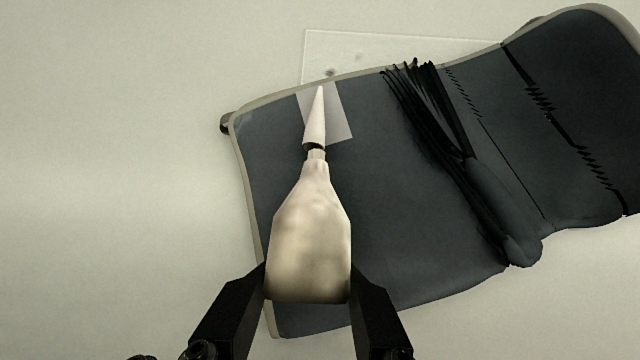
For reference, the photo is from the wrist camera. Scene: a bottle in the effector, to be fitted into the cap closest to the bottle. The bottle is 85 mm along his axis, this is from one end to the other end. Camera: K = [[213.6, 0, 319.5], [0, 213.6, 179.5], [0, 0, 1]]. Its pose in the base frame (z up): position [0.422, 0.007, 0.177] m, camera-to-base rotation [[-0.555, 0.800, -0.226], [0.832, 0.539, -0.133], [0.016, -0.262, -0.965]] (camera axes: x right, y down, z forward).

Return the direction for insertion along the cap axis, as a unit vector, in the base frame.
[-0.88, -0.47, -0.06]
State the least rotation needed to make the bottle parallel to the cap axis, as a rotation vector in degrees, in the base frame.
[-4, 7, -2]
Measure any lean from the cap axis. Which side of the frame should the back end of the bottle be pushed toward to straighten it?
Left
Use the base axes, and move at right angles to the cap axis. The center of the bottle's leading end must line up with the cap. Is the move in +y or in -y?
-y
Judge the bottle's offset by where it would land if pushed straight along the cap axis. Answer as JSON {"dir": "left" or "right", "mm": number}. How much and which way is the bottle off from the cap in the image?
{"dir": "right", "mm": 2.9}
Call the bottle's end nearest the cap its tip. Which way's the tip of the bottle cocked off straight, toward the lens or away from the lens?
Away
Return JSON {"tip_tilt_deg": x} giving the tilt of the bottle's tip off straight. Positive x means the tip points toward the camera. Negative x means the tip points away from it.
{"tip_tilt_deg": -8}
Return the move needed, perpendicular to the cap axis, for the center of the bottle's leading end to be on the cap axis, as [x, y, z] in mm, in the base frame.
[1.6, -2.6, -2.8]
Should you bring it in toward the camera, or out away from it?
Out away from it
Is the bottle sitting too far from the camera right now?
No
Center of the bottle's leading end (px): (316, 153)
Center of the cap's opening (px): (313, 147)
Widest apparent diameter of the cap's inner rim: 19 px
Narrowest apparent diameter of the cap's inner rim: 9 px
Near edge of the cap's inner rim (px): (313, 143)
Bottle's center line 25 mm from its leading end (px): (314, 187)
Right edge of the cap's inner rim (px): (322, 148)
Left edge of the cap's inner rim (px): (303, 146)
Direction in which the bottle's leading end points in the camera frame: [0.05, -0.89, 0.45]
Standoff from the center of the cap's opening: 5.4 mm
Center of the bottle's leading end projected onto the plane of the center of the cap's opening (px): (317, 146)
